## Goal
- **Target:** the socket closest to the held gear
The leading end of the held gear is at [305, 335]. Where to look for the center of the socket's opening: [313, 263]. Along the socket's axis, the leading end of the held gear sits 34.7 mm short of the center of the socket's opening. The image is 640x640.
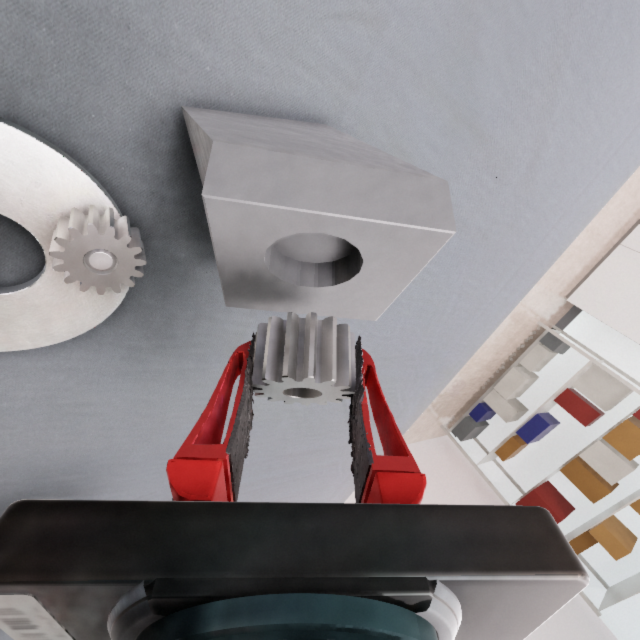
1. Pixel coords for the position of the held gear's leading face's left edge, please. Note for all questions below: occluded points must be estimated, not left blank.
[256, 332]
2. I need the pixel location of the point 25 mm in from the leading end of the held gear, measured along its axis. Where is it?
[302, 392]
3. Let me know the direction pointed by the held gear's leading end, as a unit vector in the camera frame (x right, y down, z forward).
[0.03, -0.88, 0.47]
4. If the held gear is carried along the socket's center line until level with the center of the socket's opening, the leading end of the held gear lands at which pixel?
[308, 266]
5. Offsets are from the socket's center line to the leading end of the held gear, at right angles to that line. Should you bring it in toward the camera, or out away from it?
In toward the camera
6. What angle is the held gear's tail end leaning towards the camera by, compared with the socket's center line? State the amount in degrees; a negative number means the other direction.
5
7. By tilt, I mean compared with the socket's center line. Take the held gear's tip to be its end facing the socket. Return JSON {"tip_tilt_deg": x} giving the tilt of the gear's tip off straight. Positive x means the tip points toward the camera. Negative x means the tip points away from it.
{"tip_tilt_deg": -5}
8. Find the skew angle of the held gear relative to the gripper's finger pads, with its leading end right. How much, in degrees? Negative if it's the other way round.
0
